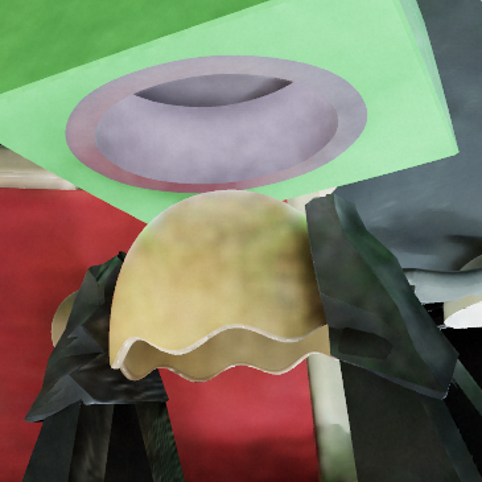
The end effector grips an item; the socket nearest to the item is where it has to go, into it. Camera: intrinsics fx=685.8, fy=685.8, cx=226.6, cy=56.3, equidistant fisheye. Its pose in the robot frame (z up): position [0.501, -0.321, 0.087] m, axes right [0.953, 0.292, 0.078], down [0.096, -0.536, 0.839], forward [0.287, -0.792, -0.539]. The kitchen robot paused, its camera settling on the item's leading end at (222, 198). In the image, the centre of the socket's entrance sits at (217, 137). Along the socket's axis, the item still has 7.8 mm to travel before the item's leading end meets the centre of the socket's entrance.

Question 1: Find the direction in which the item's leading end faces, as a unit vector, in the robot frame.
[0.00, -0.01, -1.00]

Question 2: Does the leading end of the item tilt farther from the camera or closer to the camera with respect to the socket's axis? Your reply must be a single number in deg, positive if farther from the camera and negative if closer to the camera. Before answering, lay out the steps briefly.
If it were straight, the item would be seen about 69° from end-on
It's seen about 69° from end-on
Its back end leans 69 - 69 = 0°
So: 0

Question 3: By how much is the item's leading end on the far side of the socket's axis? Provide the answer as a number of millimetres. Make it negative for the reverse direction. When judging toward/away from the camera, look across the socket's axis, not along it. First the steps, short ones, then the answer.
Leading end at (222, 198), socket at (217, 137)
Gap along the axis ≈ 7.8 mm
Pushed straight in, it lands at (219, 160)
Its miss has a component of 22.8 px farther from the camera
Scale that way ≈ 2.31 px/mm
Offset = 22.8 / 2.31 = 9.9 mm
So: 9.9

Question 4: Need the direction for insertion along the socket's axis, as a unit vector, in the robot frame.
[0.00, 0.00, -1.00]

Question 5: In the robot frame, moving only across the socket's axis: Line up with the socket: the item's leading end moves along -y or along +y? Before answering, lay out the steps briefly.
Move right ≈ 0.0 mm, along [0.95, 0.31, 0.00]
Move farther from the camera ≈ -9.8 mm, along [0.31, -0.95, 0.00]
y: 0.0 × 0.31 + -9.8 × -0.95 = 9.3 mm
So: +y
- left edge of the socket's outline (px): (96, 146)
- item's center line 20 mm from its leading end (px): (231, 304)
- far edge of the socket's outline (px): (220, 183)
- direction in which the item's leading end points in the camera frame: [-0.08, -0.83, 0.55]
